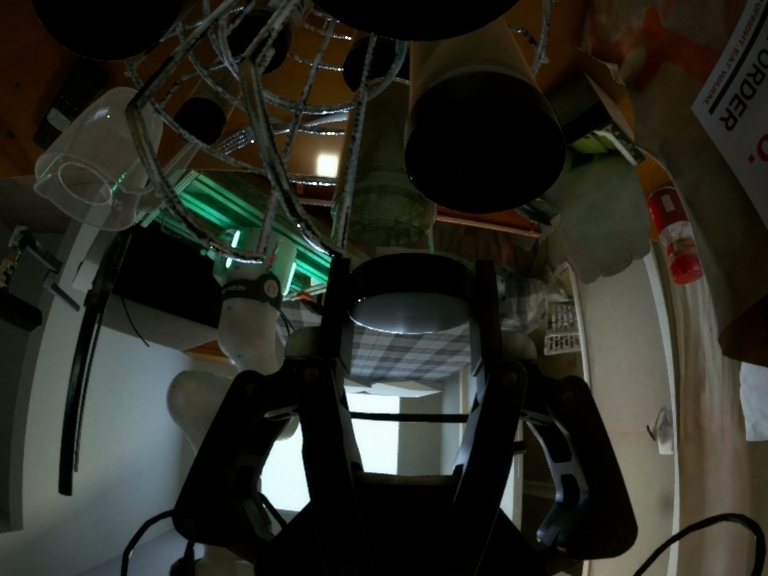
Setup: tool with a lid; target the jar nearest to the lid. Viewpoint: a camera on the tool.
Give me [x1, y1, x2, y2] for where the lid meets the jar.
[220, 60, 520, 360]
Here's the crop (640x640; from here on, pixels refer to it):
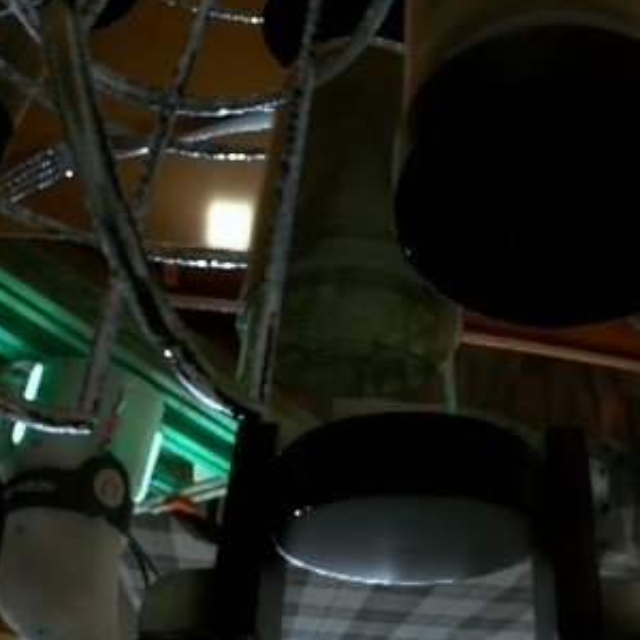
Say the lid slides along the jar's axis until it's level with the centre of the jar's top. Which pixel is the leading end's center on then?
[409, 345]
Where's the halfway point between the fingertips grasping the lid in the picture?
[410, 444]
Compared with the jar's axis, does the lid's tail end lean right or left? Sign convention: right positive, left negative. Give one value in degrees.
0.6
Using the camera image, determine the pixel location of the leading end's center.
[409, 476]
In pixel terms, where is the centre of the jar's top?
[348, 348]
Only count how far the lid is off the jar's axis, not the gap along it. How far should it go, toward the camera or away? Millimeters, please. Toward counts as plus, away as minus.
-1.5 mm
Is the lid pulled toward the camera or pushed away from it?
pulled
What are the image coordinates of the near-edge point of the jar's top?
[346, 284]
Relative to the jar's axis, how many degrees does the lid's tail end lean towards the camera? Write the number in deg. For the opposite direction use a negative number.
-0.8
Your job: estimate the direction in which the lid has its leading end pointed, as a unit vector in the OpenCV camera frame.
[0.03, -0.92, 0.40]
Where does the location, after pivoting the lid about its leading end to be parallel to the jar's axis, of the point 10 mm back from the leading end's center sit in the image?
[408, 532]
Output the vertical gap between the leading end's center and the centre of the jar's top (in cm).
2.69
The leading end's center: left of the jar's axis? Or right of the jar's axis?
right
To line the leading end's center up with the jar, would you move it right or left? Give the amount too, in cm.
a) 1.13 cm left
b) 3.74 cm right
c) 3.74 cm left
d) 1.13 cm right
a
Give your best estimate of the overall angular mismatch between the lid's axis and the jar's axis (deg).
1.0
